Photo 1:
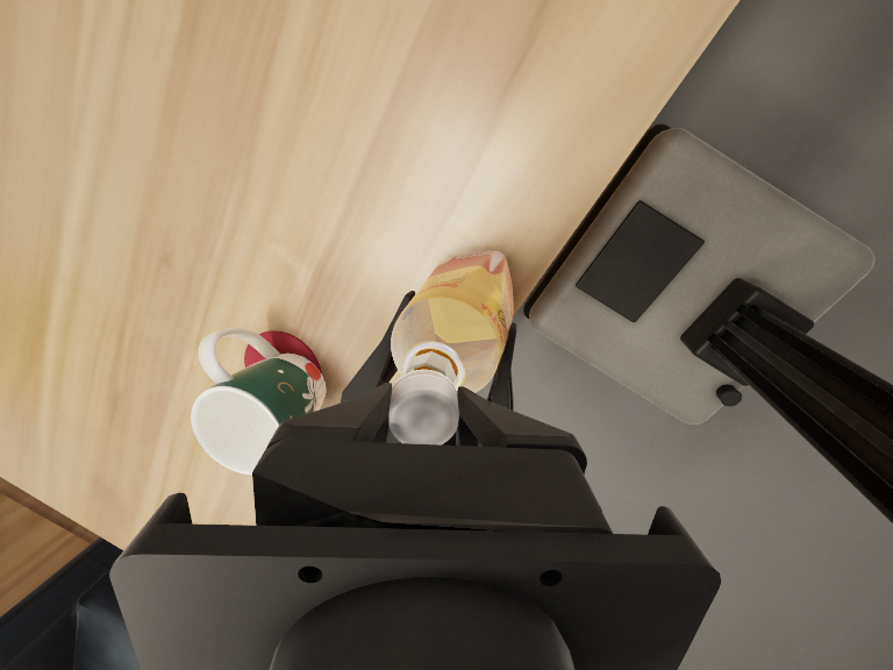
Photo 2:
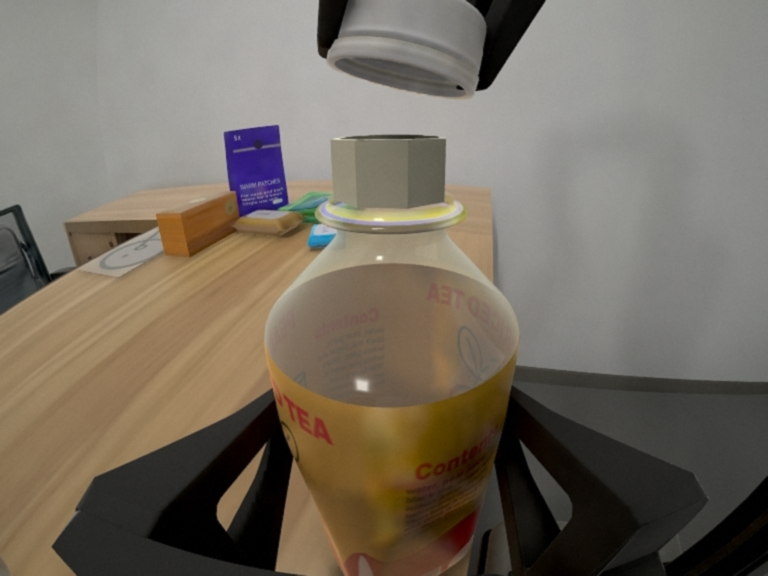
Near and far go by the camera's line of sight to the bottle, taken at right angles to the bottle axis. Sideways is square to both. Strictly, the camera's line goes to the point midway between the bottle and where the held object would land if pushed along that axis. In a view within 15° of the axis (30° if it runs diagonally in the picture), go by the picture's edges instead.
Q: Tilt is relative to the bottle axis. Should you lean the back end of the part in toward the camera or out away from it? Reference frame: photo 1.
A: away
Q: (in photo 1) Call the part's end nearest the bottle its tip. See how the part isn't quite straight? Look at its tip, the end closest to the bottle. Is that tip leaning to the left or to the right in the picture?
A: Left
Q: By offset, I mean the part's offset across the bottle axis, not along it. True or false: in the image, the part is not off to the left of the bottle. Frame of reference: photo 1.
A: True
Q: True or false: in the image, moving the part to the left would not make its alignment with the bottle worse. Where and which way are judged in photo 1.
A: True
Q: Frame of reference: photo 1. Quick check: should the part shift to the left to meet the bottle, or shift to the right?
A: It should shift to the left.
